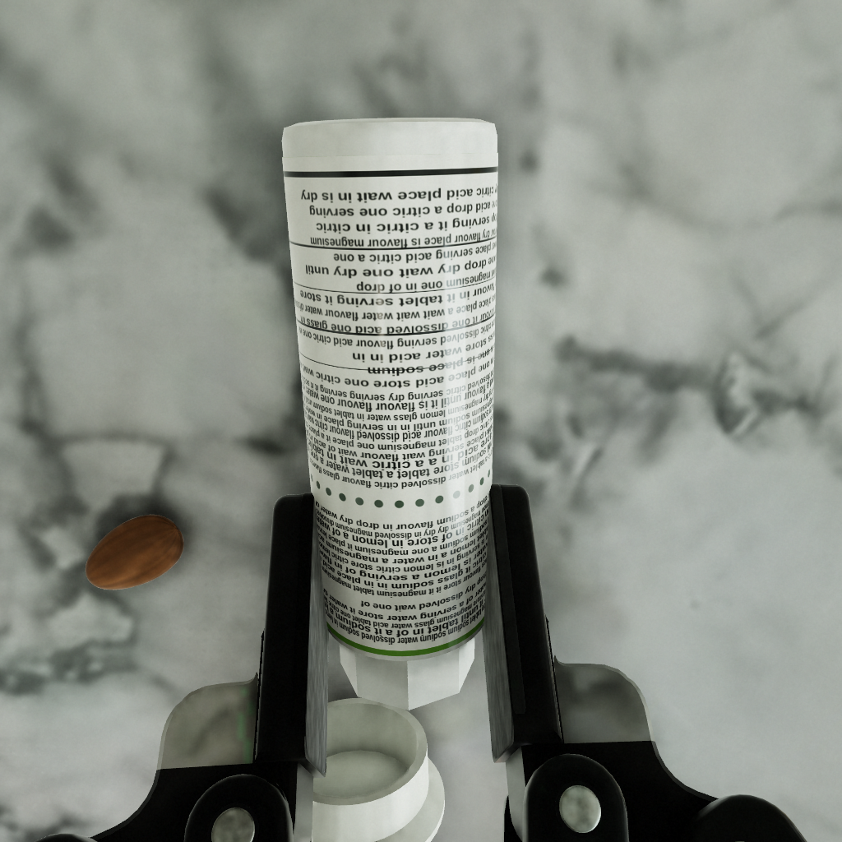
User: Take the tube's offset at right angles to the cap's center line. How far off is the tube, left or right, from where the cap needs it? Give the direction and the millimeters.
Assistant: 11 mm right

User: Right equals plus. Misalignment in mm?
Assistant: 11 mm

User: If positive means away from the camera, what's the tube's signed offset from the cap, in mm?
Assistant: -4 mm

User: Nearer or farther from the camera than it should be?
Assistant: nearer

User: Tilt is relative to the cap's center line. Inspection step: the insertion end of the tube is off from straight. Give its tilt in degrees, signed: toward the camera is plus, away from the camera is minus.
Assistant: -7°

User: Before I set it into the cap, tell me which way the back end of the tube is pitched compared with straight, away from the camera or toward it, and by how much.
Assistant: Toward the camera by 7°

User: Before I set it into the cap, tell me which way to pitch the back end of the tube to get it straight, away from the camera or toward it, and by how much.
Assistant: Away from the camera by 7°
